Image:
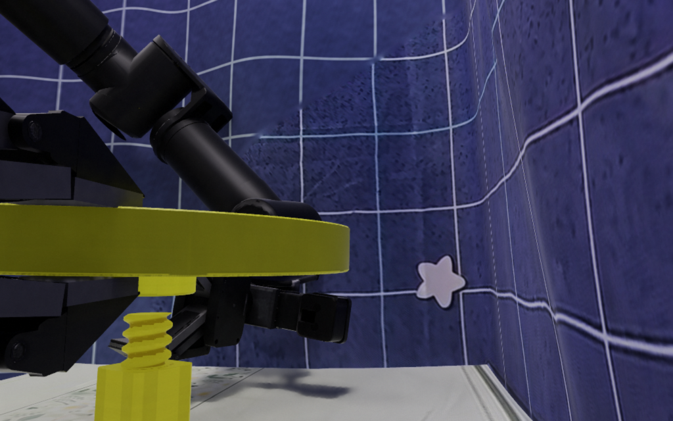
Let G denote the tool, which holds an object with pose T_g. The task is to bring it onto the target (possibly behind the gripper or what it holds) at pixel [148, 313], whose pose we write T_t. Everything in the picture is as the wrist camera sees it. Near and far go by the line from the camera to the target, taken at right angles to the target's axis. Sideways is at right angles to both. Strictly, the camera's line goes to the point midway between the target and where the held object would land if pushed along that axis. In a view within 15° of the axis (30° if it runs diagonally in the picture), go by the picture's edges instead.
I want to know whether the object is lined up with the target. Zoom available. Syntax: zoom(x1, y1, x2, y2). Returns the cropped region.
zoom(50, 170, 210, 330)
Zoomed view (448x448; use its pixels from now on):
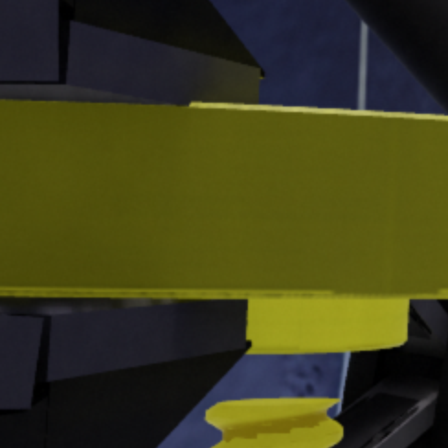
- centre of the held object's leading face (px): (284, 343)
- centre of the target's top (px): (276, 401)
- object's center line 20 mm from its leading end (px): (291, 229)
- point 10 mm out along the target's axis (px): (279, 341)
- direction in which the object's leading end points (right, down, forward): [-0.02, 1.00, -0.09]
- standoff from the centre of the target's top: 0.0096 m
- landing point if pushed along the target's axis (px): (281, 398)

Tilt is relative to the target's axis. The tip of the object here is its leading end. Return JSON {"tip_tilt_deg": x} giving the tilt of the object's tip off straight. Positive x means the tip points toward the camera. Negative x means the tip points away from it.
{"tip_tilt_deg": -4}

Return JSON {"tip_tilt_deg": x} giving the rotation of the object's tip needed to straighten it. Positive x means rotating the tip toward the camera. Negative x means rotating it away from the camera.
{"tip_tilt_deg": 4}

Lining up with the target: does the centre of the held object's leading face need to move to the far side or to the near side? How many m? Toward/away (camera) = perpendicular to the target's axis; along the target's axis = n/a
Unclear from this view: probably between 0.0130 m to the near side and 0.0080 m to the far side. I'd look again from closer, or from another side.
